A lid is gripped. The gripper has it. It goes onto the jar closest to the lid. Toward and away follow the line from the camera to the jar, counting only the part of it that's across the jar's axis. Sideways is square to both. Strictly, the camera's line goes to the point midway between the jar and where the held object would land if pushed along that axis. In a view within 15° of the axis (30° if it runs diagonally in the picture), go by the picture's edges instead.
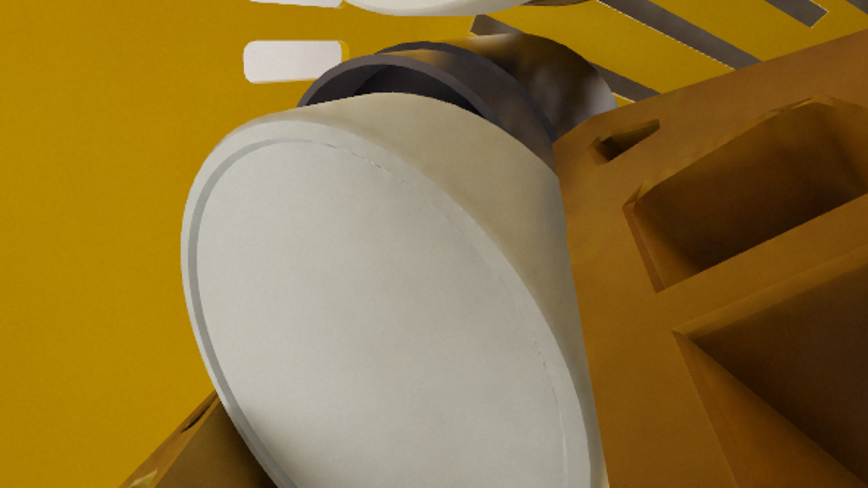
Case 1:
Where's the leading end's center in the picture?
[406, 302]

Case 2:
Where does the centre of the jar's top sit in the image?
[389, 211]

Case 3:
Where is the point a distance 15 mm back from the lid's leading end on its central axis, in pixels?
[327, 369]

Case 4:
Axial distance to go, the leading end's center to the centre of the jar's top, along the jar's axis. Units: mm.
11.5 mm

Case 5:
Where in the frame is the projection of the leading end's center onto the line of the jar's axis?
[340, 239]

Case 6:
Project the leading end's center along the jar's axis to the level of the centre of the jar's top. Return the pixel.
[449, 265]

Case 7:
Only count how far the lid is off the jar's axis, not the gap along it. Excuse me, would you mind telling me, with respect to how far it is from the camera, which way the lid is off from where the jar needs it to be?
Too near the camera

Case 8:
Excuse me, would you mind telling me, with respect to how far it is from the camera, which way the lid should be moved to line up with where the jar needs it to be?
Farther from the camera

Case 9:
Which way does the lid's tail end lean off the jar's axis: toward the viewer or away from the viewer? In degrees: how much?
0°

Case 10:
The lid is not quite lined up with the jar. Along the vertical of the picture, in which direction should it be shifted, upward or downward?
Upward

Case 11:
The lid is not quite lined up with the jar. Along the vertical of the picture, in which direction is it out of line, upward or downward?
Downward
